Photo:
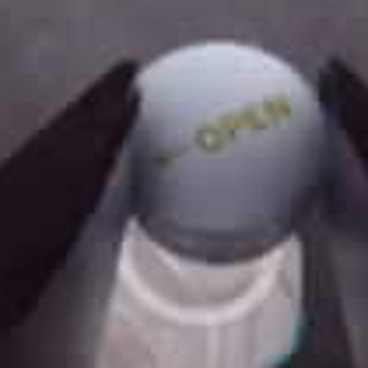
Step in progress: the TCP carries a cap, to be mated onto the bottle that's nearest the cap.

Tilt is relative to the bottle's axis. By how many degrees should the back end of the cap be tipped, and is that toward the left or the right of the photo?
13°, toward the right.

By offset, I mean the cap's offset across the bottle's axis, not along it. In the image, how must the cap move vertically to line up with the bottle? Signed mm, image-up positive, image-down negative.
-2.5 mm

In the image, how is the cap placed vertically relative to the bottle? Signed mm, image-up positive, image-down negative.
+2.5 mm

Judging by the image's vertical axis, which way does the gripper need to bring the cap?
Down

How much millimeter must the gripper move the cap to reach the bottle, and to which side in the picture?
3.1 mm to the right
